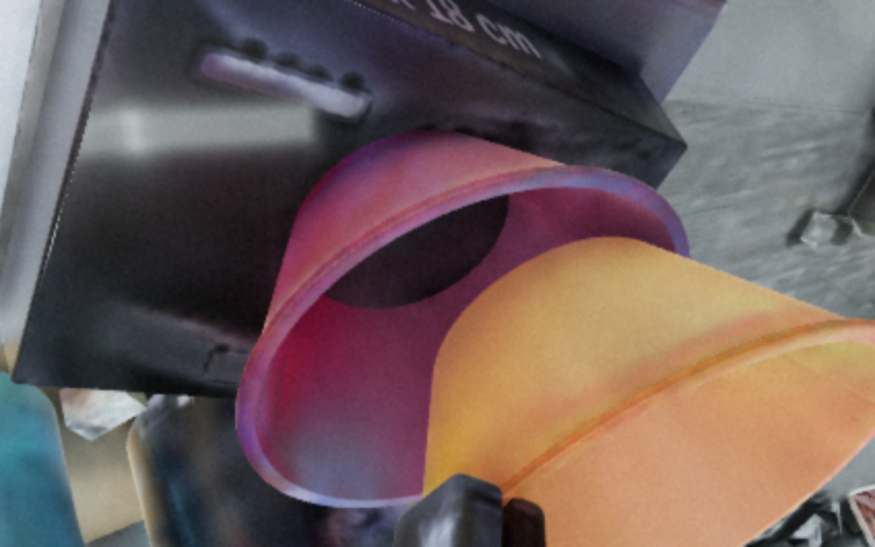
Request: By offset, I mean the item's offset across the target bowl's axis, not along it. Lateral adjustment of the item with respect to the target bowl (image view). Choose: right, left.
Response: Left
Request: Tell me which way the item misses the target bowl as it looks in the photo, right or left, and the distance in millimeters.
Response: Right, 20 millimeters
